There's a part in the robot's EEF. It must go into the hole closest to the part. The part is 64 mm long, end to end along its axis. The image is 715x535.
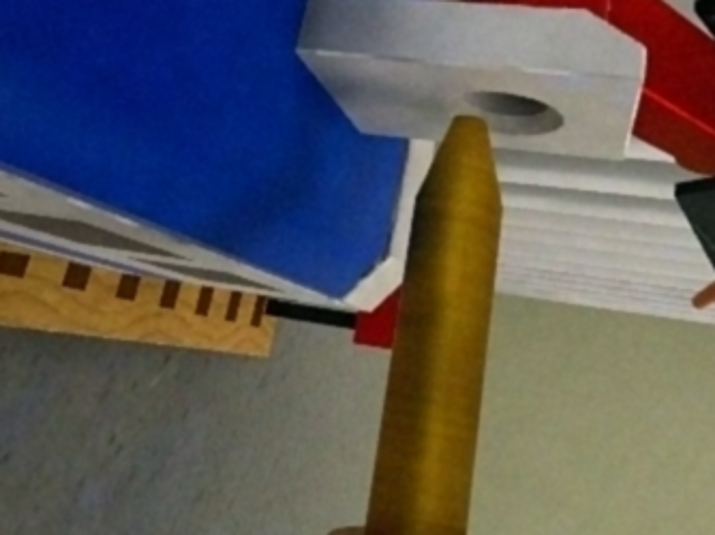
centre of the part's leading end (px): [470, 121]
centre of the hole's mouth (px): [503, 113]
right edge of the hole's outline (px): [557, 122]
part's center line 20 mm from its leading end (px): [440, 340]
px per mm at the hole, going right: 10.6
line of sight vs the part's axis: 70°
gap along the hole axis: 1.4 mm
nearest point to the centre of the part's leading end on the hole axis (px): [501, 127]
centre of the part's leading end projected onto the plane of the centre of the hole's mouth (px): [472, 106]
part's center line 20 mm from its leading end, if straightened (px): [430, 339]
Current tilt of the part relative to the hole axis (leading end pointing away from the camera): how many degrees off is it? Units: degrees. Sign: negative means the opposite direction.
1
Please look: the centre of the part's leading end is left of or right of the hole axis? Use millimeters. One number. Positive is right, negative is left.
-3.0
